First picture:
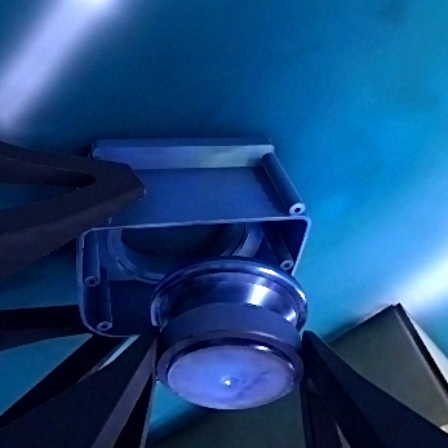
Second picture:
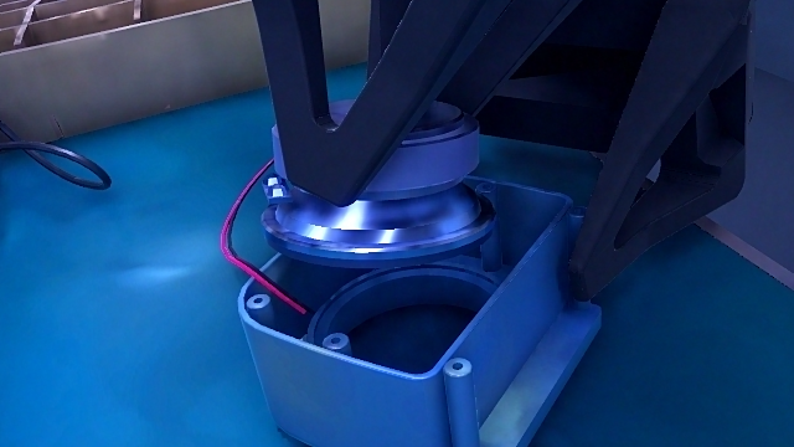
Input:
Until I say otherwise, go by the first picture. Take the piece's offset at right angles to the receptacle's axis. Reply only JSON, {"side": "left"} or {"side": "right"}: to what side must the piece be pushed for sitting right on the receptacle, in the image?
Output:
{"side": "left"}

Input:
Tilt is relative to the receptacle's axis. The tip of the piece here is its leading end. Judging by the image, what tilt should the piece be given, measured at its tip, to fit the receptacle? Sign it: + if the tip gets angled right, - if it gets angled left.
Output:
-13°

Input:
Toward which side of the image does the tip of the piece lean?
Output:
Right

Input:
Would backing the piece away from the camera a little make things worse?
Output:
Yes
